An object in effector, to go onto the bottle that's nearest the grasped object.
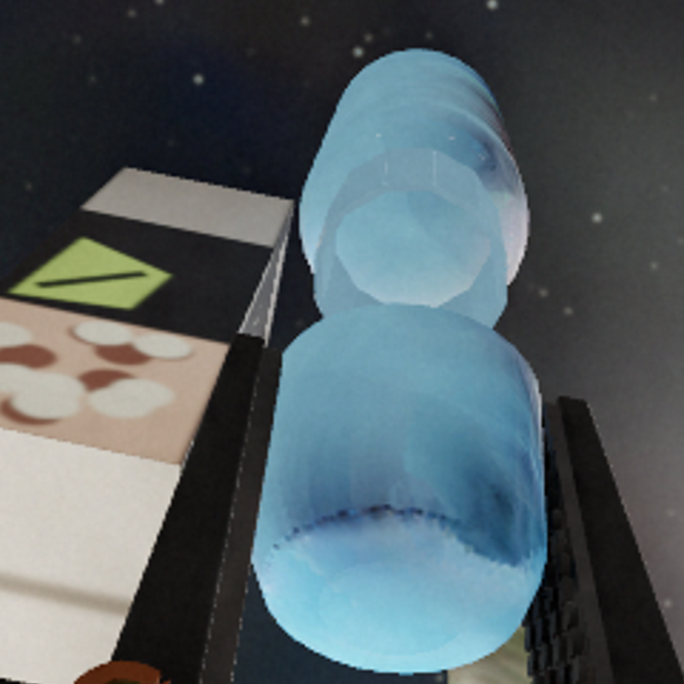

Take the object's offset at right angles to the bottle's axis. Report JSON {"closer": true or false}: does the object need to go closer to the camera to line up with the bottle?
{"closer": true}
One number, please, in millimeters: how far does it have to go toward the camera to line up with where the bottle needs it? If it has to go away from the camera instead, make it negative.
+8.7 mm
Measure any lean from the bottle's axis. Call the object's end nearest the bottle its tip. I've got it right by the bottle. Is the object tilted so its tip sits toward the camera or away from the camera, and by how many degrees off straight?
Tip toward the camera, 25.9°
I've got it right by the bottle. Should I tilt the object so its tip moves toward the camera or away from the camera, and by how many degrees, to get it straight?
Tip away from the camera, 25.9°
